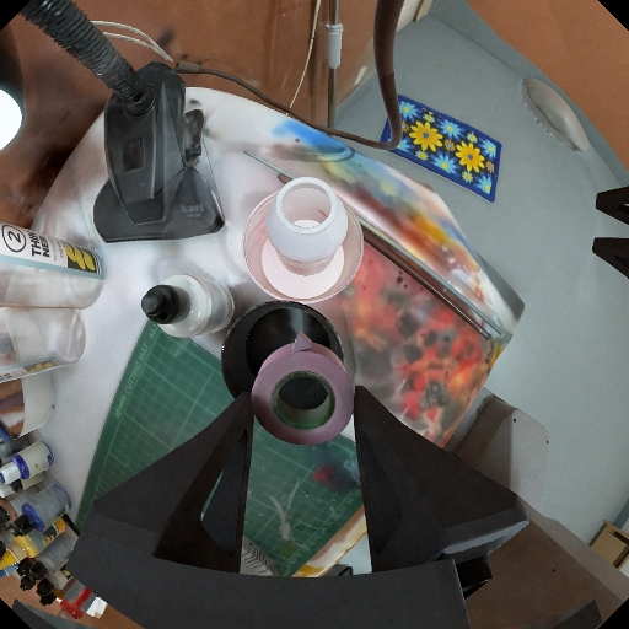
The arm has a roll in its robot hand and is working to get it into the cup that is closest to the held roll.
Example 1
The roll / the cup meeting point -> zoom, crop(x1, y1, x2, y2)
crop(140, 220, 430, 510)
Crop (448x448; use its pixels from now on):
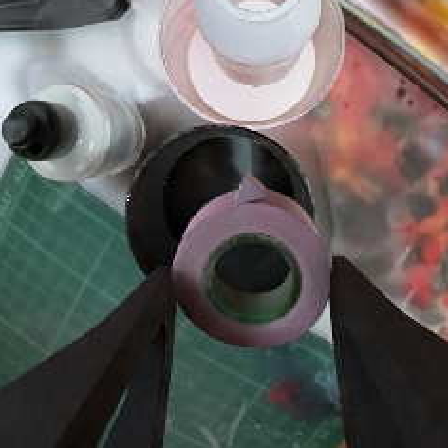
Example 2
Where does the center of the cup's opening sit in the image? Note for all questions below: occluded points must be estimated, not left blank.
(219, 222)
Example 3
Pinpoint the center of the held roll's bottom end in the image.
(251, 257)
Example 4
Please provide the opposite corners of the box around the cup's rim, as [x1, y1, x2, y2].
[127, 127, 313, 310]
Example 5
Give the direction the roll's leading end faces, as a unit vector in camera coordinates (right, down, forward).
[-0.03, -0.09, 1.00]
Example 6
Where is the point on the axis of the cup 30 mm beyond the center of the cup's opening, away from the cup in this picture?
(210, 242)
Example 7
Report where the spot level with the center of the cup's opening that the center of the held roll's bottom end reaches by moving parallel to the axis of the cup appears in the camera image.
(251, 244)
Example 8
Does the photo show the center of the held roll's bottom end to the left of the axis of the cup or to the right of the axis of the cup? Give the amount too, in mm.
Right, 10.7 mm
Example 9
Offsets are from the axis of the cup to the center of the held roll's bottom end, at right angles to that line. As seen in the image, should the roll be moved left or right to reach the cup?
Left
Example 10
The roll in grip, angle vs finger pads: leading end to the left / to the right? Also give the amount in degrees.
0°
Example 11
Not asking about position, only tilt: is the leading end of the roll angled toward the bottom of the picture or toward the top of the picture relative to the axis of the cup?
Up
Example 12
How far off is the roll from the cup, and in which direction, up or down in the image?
7.5 mm down
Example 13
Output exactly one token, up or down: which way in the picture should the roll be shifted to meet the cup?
up
